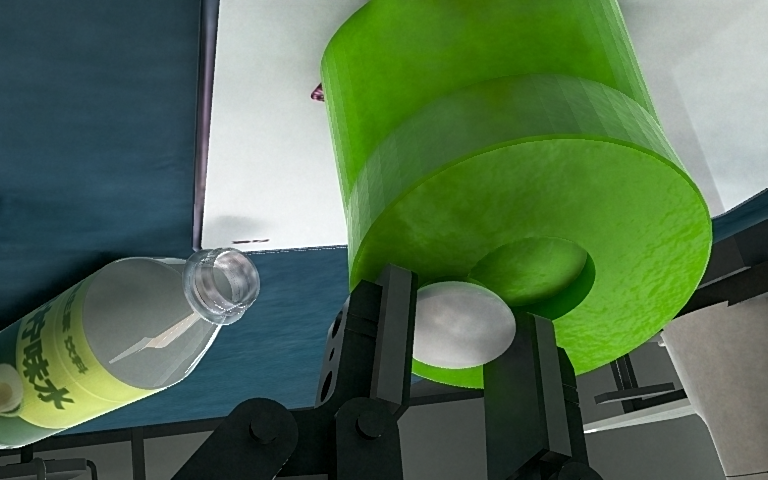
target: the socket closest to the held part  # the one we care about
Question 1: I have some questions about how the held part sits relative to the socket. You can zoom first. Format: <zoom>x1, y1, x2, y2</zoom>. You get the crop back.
<zoom>210, 10, 680, 480</zoom>
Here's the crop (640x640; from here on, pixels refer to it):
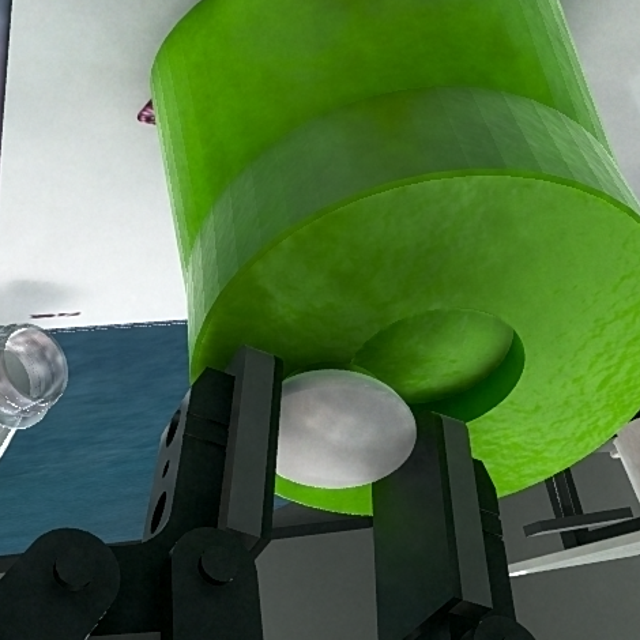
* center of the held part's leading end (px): (331, 399)
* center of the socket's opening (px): (434, 374)
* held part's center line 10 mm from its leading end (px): (331, 443)
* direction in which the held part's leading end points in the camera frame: [0.07, -0.68, 0.73]
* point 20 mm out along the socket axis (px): (461, 464)
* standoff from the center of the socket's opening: 0.19 cm
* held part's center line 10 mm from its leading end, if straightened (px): (339, 443)

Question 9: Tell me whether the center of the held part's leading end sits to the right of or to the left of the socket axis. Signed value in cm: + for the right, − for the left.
-1.86

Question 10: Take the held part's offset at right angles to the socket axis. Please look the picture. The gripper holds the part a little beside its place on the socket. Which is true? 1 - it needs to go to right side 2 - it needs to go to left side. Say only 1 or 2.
1
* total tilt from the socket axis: 7.9°
